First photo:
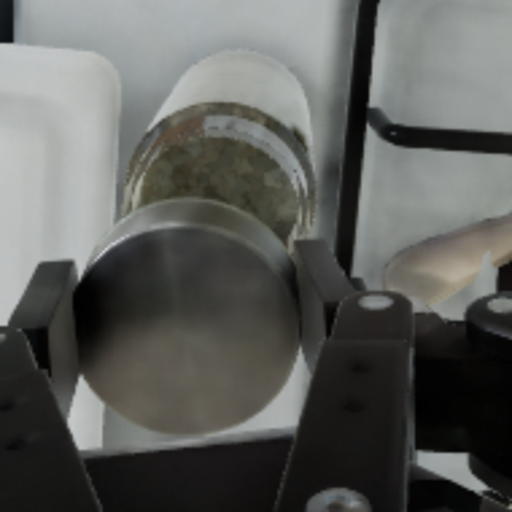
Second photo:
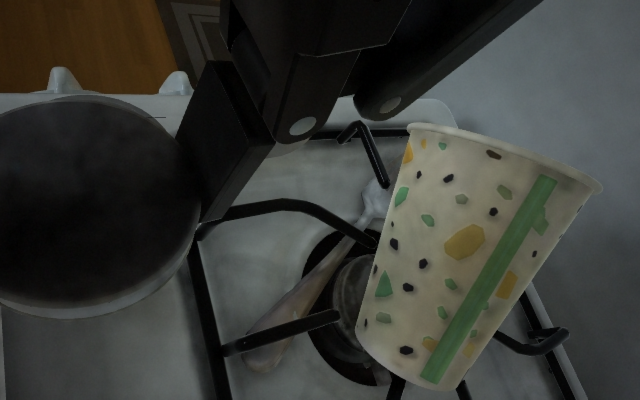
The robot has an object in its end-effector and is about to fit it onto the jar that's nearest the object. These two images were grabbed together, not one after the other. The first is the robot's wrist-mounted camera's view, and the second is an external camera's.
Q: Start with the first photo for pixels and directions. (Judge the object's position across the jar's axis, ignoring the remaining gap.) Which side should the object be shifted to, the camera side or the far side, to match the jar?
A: The camera side, 17.2 mm.
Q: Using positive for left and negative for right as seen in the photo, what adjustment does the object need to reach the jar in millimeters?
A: -0.7 mm
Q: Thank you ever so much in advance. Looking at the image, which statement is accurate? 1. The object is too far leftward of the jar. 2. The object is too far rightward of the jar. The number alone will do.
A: 1
